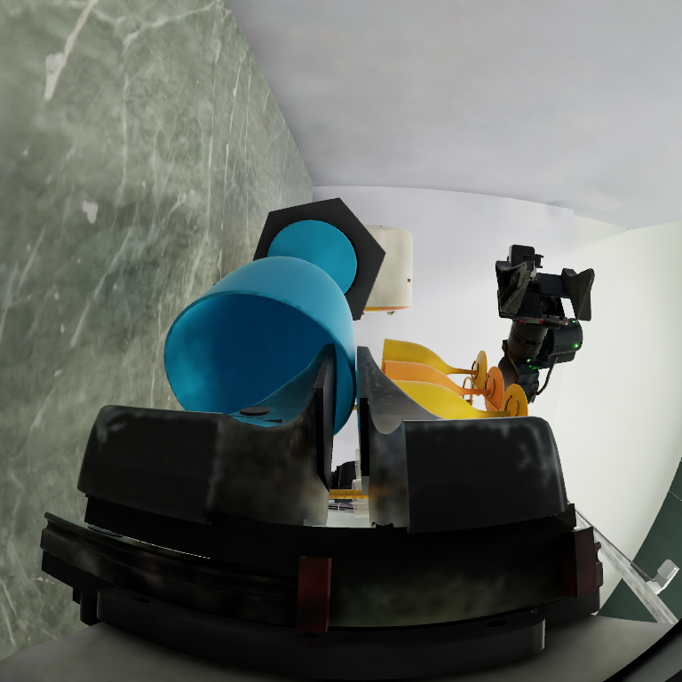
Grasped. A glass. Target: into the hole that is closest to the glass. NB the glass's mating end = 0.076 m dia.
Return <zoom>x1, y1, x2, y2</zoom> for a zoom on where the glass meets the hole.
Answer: <zoom>160, 120, 520, 480</zoom>
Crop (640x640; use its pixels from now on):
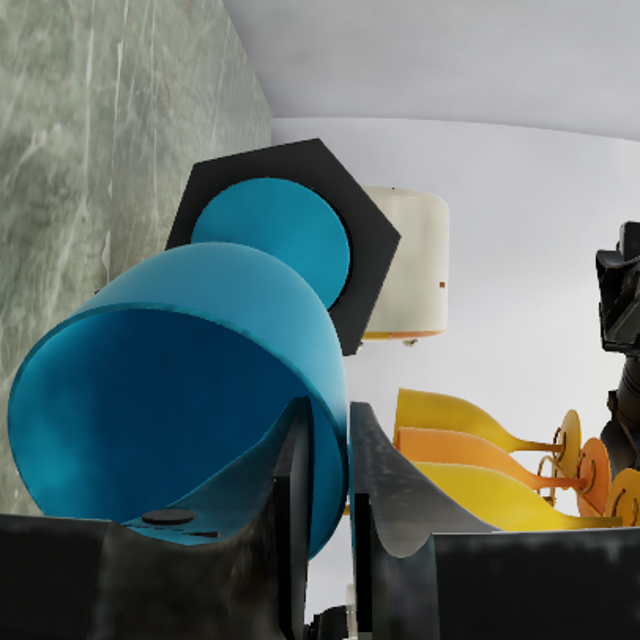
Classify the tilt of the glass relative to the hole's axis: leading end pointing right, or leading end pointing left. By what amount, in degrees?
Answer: 0°
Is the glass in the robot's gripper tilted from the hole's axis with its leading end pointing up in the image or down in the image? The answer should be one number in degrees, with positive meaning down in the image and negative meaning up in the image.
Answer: -16
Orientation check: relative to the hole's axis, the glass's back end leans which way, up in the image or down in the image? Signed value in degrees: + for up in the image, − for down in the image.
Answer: -16
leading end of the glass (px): [268, 256]
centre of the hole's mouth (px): [274, 257]
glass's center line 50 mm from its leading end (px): [250, 293]
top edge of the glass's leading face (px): [265, 177]
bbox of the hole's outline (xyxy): [197, 178, 353, 334]
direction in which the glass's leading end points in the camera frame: [0.07, -0.50, 0.86]
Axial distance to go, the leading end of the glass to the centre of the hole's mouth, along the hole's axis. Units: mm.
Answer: Can't tell exactly when looking along the axis: probably 6 to 36 mm. A look from the side would settle it.
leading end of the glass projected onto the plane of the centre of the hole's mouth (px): [272, 255]
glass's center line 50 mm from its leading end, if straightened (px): [250, 259]
